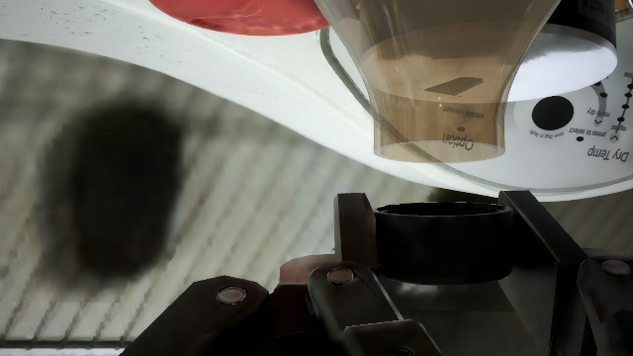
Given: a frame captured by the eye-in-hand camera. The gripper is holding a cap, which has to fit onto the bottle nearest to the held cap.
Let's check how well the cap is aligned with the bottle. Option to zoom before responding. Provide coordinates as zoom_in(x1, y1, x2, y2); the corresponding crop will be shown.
zoom_in(280, 90, 540, 350)
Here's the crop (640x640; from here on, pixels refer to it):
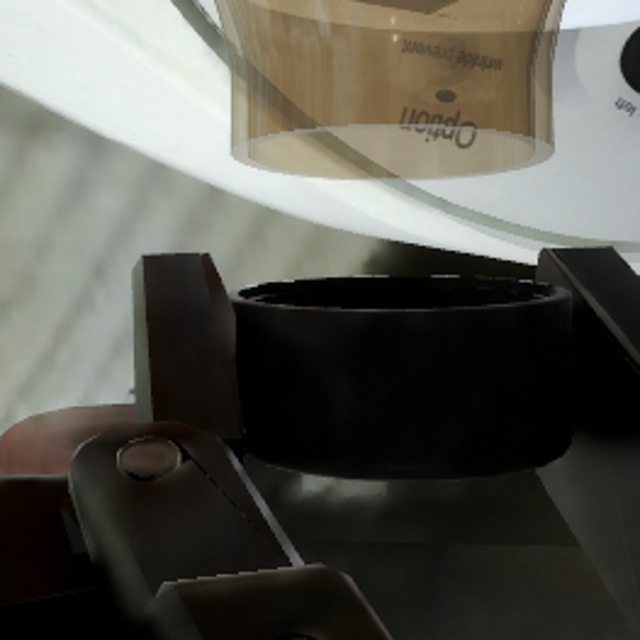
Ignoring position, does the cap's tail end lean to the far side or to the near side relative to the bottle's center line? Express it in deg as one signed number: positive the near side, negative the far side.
-12
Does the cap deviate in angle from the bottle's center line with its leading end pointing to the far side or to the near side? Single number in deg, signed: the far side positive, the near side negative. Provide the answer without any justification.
-12
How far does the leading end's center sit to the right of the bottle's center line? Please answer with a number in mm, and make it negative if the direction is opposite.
1
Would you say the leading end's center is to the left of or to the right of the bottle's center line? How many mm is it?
1 mm right
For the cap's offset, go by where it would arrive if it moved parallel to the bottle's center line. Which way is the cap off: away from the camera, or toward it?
away
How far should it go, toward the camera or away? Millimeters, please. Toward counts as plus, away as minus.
+11 mm
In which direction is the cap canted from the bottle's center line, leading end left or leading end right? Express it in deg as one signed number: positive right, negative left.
-2
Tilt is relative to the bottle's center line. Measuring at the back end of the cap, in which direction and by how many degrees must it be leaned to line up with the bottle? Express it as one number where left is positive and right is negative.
+2°
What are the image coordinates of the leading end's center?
[395, 291]
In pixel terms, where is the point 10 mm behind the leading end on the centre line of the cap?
[397, 405]
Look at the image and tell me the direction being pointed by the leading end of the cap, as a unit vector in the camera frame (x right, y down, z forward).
[-0.03, -1.00, -0.06]
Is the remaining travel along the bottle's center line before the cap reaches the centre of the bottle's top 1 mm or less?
no
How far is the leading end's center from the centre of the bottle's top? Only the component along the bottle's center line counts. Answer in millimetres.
10 mm
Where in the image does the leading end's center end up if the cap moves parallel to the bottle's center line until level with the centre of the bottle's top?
[396, 178]
